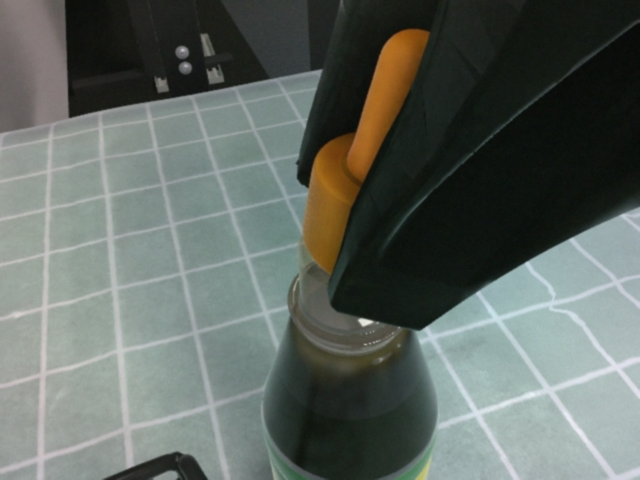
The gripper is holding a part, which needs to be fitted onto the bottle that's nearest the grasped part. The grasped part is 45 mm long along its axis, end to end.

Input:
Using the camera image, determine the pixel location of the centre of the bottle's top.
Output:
[350, 288]
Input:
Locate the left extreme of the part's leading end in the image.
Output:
[302, 229]
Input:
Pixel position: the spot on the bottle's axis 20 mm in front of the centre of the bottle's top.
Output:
[350, 229]
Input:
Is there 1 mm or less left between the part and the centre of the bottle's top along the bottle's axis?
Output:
no
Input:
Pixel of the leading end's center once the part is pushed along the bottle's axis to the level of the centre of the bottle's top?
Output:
[372, 311]
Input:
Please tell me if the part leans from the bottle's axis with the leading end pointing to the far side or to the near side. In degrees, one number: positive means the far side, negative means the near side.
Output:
-2
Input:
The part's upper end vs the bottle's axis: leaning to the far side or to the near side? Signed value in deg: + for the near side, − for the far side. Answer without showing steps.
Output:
-2
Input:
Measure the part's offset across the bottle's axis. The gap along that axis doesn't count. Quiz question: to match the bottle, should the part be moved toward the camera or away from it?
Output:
Away from it
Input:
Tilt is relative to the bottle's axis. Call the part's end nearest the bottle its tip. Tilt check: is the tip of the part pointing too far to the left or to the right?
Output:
left
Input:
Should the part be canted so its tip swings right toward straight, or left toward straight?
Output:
Right
